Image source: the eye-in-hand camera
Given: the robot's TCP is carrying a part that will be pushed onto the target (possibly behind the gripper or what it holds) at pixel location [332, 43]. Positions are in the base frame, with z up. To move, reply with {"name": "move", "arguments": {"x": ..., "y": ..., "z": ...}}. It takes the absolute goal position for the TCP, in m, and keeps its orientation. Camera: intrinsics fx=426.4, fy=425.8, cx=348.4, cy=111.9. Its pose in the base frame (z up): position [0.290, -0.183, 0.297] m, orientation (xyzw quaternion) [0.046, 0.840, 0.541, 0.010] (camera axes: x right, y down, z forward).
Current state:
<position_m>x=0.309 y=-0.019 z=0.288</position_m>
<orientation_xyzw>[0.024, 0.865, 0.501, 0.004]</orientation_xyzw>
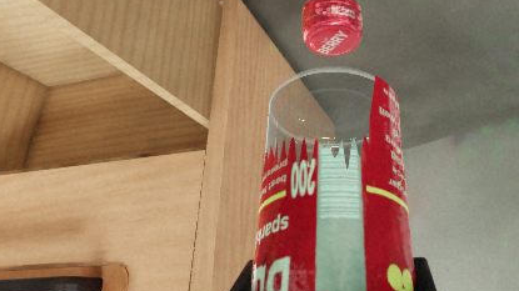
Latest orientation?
[0.024, 0.865, 0.501, 0.004]

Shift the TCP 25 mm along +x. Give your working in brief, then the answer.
Now at x=0.309 y=-0.019 z=0.288
Move by x=0.025 y=0.000 z=0.000
x: 0.309 + 0.025 = 0.334
y: -0.019 + 0.000 = -0.019
z: 0.288 + 0.000 = 0.288
=> {"name": "move", "arguments": {"x": 0.334, "y": -0.019, "z": 0.288}}

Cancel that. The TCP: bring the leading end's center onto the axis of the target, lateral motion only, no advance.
{"name": "move", "arguments": {"x": 0.309, "y": -0.017, "z": 0.288}}
